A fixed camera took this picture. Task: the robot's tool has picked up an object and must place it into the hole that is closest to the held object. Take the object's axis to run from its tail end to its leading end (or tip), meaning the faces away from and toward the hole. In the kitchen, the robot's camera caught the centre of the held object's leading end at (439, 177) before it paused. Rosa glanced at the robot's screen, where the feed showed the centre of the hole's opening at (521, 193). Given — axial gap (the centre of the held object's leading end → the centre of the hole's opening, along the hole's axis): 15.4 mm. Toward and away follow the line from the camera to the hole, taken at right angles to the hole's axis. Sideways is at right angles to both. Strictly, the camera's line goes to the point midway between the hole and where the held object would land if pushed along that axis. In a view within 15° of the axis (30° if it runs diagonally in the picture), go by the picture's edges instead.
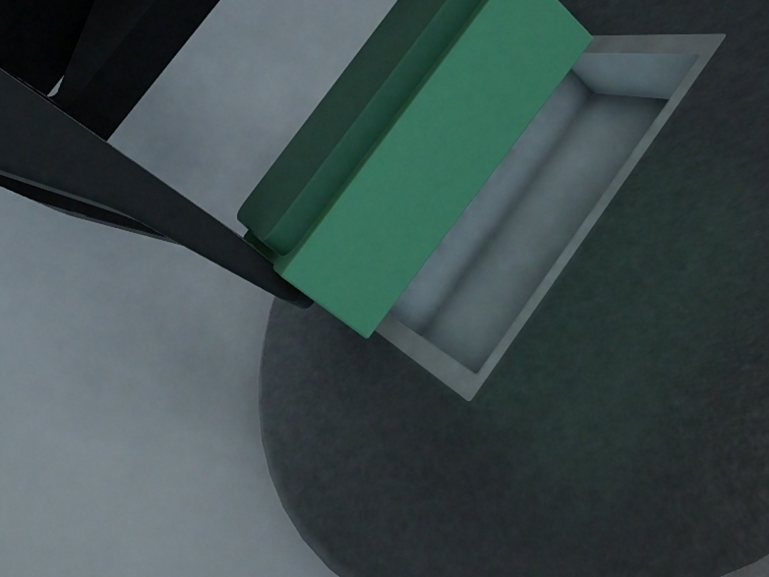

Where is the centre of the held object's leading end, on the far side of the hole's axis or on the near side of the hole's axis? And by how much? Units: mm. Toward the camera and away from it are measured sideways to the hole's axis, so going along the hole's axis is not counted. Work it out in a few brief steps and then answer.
Leading end at (439, 177), hole at (521, 193)
Gap along the axis ≈ 15.4 mm
Pushed straight in, it lands at (489, 221)
Its miss has a component of 3.4 px to the far side
Scale that way ≈ 3.15 px/mm
Offset = 3.4 / 3.15 = 1.1 mm
Answer: Far side, 1.1 mm
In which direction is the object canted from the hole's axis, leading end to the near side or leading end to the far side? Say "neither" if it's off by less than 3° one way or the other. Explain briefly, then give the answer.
If it were straight, the object would be seen about 58° from end-on
It's seen about 65° from end-on
Its tail end leans 65 - 58 = 7° to the far side, so its leading end points to the near side
Answer: Near side
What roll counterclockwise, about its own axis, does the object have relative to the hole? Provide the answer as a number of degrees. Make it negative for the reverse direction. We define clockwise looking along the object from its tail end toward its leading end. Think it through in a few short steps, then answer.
Across its leading end, its midline runs from (337, 312) to (540, 43)
Matched to the hole, that would run from (338, 313) to (537, 43)
So it's rolled about 1° clockwise
Answer: -1
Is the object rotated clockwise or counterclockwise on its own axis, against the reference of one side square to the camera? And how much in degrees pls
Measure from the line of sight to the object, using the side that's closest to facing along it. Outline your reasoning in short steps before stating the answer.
Across its leading end, its midline runs from (337, 312) to (540, 43)
Square to the camera, that would run from (328, 300) to (559, 44)
So it's rolled about 12° counterclockwise
Answer: Counterclockwise, 12°
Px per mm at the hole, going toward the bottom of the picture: 5.3
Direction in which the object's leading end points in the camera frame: [0.75, 0.58, 0.31]
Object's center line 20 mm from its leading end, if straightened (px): (366, 112)
